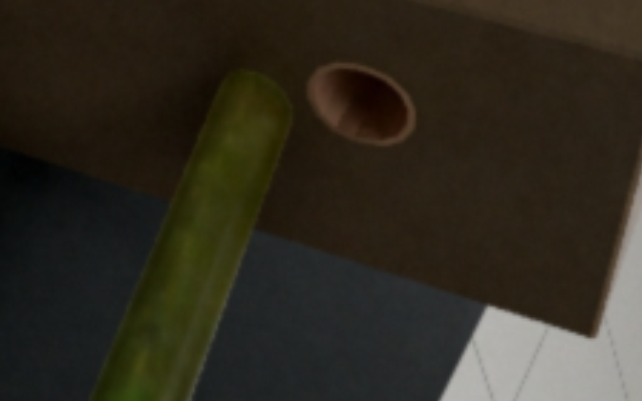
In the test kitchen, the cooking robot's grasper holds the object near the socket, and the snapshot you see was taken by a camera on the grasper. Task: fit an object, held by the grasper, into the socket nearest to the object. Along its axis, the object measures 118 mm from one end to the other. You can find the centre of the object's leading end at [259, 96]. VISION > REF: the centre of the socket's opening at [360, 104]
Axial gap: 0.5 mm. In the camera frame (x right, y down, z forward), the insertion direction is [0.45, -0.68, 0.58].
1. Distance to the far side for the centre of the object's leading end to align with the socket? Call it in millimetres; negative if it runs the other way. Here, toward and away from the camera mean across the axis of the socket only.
-5.0
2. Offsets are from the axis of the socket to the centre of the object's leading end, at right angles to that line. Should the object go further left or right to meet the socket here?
right
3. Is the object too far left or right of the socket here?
left
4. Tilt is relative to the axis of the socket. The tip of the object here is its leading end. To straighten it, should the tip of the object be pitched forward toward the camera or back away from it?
The tip should be pitched forward toward the camera.
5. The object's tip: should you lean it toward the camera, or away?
toward
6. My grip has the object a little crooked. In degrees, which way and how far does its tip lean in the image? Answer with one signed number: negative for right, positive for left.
5°
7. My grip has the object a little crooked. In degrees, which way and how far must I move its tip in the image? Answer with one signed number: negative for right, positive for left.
-5°
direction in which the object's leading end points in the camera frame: [0.36, -0.69, 0.63]
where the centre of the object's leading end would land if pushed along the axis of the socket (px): [261, 92]
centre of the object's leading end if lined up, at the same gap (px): [358, 108]
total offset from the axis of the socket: 9.6 mm
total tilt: 6°
